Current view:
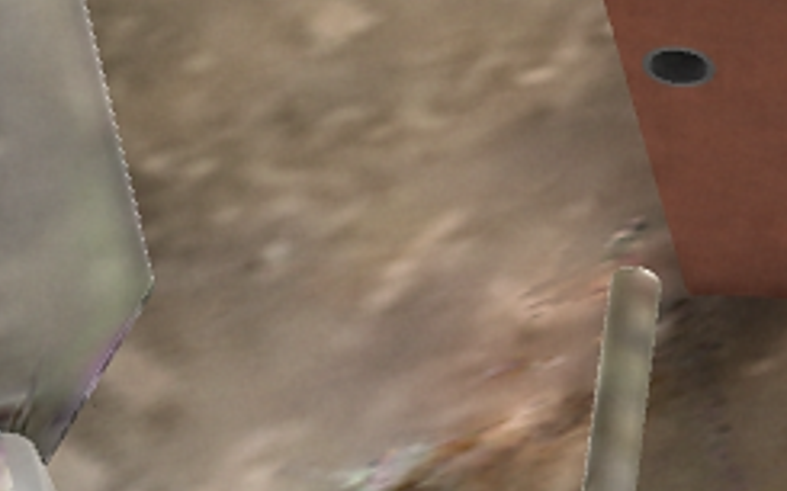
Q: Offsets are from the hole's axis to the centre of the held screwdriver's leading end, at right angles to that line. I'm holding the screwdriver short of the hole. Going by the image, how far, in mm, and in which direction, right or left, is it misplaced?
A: 1.5 mm, left

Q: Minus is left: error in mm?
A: -1.5 mm

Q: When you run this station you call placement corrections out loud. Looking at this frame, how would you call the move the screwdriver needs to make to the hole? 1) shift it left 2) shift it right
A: 2
